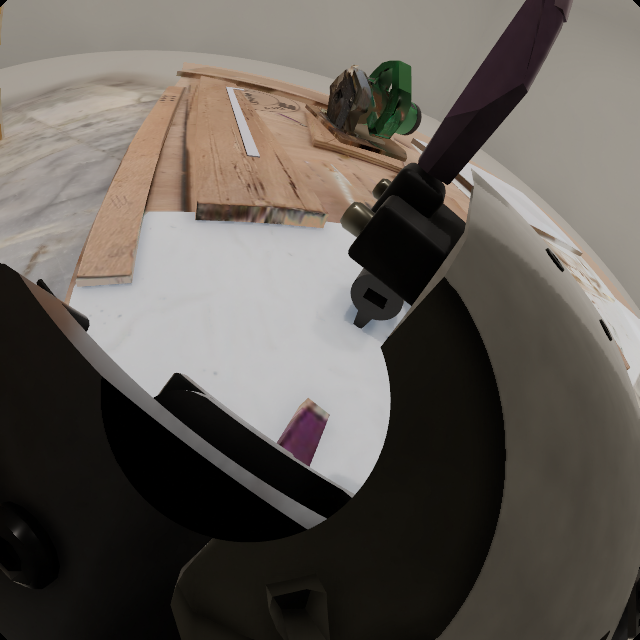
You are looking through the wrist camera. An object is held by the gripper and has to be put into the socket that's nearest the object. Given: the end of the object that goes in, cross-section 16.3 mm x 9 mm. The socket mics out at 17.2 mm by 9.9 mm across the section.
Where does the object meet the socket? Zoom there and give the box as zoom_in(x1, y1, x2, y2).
zoom_in(160, 240, 460, 540)
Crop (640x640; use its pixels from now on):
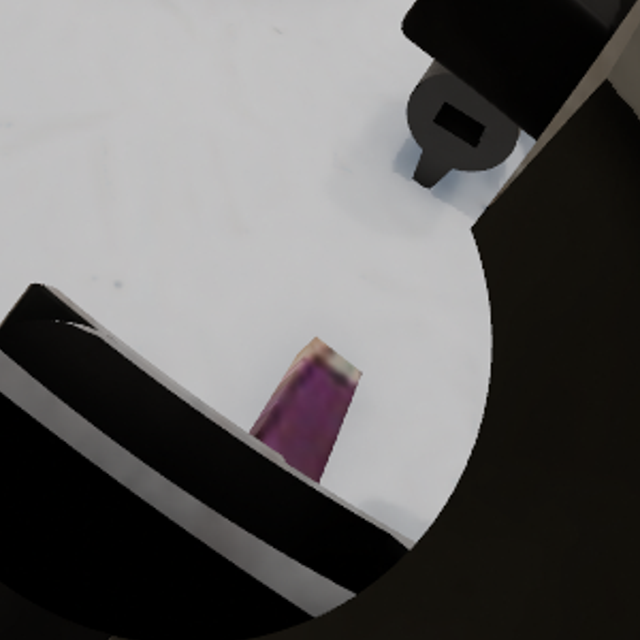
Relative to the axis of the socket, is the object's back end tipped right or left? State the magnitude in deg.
Right, 2 deg
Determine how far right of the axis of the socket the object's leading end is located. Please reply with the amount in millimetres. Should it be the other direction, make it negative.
0
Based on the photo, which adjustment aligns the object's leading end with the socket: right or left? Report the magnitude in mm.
0 mm
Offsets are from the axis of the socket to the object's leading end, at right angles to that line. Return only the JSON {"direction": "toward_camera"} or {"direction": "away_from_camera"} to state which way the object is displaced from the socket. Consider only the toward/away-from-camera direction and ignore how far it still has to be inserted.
{"direction": "away_from_camera"}
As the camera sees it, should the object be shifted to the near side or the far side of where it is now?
the near side
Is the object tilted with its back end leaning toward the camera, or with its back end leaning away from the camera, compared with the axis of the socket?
Toward
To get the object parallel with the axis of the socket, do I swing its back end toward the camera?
No
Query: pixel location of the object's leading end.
[329, 362]
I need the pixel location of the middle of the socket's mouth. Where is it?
[460, 125]
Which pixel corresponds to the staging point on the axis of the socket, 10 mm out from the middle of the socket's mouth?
[451, 141]
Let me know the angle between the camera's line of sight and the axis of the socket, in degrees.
37 deg
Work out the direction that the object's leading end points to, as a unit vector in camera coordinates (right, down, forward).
[0.32, -0.46, 0.83]
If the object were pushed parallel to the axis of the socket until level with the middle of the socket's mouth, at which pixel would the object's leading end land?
[456, 131]
